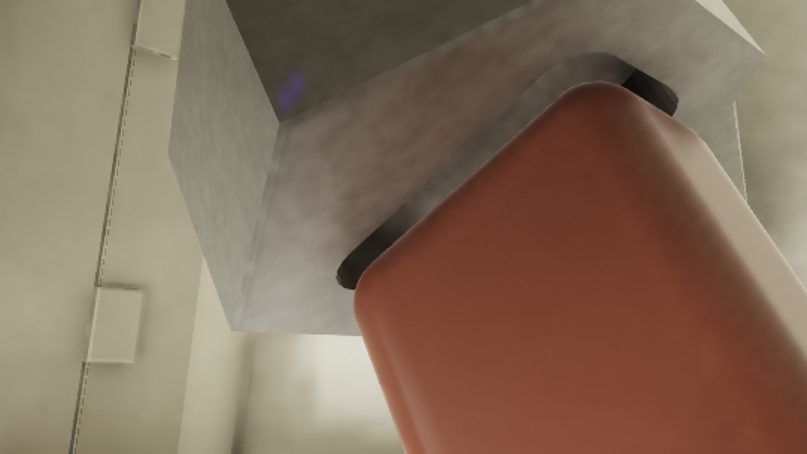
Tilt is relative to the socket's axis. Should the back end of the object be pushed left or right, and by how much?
Right, 2°

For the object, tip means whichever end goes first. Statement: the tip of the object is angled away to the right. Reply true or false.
true

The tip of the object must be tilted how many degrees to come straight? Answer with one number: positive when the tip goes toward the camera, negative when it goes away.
+4°

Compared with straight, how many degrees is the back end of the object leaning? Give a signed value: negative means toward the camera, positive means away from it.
-4°

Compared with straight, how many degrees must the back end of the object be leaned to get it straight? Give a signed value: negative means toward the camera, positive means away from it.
+4°
